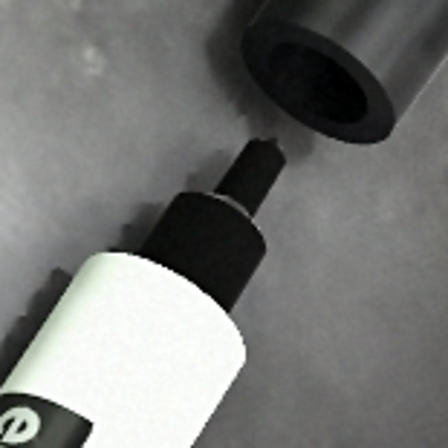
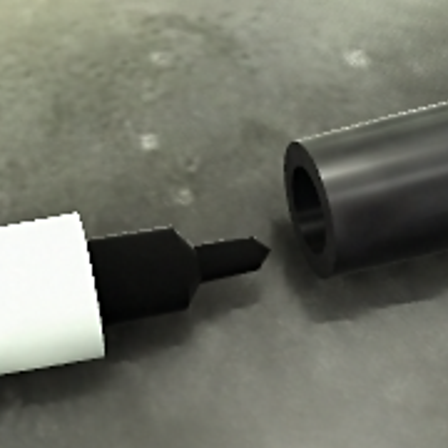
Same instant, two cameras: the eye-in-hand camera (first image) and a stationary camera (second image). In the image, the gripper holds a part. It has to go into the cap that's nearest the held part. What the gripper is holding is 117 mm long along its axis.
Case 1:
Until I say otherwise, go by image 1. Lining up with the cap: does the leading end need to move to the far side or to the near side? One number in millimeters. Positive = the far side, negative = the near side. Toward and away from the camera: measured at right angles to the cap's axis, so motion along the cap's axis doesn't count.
-4
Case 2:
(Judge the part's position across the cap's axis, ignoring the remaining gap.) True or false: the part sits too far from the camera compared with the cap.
True
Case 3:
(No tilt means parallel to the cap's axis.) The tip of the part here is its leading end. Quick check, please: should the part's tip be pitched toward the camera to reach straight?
Yes
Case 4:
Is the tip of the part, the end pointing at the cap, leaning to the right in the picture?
No
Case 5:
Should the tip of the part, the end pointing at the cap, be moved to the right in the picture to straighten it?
Yes
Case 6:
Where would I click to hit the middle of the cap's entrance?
[316, 83]
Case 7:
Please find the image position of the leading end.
[276, 137]
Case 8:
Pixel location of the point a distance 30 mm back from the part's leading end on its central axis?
[108, 398]
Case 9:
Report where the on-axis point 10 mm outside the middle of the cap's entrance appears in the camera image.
[259, 164]
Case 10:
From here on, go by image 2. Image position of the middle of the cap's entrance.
[308, 210]
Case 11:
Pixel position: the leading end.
[271, 249]
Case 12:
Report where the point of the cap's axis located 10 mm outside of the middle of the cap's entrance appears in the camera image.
[224, 230]
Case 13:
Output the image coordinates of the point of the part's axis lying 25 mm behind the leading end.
[53, 291]
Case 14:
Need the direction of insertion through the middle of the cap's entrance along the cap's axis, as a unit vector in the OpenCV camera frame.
[0.97, -0.22, 0.10]
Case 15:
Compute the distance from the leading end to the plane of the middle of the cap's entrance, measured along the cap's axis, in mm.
5 mm
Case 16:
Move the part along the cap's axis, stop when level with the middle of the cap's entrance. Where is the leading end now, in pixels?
[311, 239]
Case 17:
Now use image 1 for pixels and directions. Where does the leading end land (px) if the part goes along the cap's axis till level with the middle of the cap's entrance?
[304, 98]
